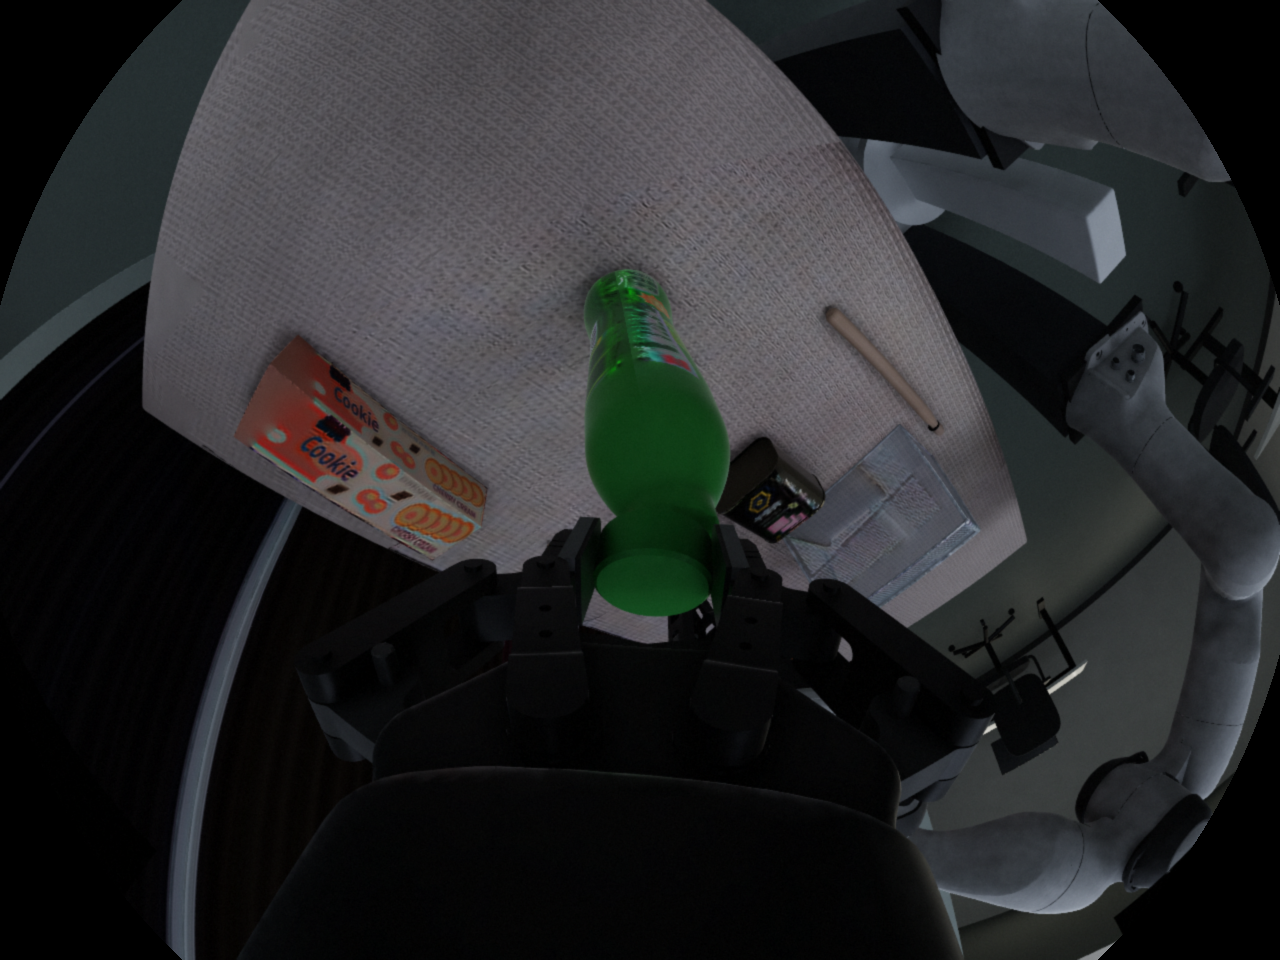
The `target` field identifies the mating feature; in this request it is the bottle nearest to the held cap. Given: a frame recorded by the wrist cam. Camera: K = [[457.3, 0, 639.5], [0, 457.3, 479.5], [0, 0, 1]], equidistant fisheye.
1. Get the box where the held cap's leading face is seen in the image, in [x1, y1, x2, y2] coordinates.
[599, 509, 711, 579]
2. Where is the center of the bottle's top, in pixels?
(676, 540)
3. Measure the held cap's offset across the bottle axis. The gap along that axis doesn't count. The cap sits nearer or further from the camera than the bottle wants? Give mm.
Nearer, 5 mm.
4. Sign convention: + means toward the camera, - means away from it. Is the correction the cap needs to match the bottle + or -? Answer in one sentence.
The correction is -.
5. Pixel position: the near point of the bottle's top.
(671, 509)
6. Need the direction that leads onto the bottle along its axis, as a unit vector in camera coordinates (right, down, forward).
[-0.10, -0.67, 0.74]
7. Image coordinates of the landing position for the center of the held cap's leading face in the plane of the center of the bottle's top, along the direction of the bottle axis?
(653, 535)
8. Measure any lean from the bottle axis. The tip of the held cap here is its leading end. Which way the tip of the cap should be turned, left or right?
It should be turned to the left.
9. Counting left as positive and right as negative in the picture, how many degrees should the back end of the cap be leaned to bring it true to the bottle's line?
-10°
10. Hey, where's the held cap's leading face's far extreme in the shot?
(662, 579)
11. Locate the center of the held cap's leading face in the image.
(655, 547)
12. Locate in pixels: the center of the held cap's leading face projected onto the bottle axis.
(679, 552)
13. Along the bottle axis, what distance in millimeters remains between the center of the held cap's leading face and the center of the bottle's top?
6 mm
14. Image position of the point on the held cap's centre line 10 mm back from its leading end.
(653, 570)
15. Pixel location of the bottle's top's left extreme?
(632, 548)
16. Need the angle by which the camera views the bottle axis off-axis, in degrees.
51°
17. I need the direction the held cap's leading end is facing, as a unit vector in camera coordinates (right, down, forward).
[0.08, -0.69, 0.72]
